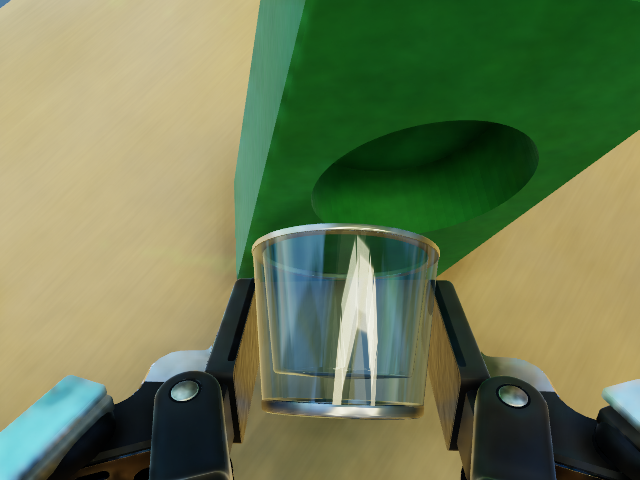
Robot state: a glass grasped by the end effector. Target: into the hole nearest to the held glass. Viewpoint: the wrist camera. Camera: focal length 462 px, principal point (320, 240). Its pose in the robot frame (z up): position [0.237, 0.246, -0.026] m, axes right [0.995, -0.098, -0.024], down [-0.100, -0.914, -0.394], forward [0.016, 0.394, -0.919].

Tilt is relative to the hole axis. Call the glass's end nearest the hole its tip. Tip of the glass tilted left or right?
Right
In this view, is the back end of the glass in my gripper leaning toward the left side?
Yes
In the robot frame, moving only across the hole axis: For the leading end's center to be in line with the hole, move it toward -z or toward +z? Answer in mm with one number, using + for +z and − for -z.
16
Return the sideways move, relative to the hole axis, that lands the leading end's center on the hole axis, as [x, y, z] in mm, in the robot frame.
[19.2, 0.0, 16.1]
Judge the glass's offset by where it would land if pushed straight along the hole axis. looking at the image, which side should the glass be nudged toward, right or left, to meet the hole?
right
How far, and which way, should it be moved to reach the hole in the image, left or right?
22 mm right
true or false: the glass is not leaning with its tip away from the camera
true
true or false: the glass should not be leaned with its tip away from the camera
false
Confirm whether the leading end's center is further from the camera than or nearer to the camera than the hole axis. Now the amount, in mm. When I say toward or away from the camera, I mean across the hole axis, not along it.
13 mm further
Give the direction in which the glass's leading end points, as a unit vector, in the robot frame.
[0.13, 0.99, 0.09]
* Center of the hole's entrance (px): (420, 190)
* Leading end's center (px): (344, 253)
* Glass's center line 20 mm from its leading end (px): (343, 328)
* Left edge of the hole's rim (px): (313, 209)
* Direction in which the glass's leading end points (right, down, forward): [0.03, -0.95, 0.30]
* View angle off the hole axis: 63°
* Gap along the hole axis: 8 mm
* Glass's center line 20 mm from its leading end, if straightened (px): (354, 327)
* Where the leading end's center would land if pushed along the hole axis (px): (341, 226)
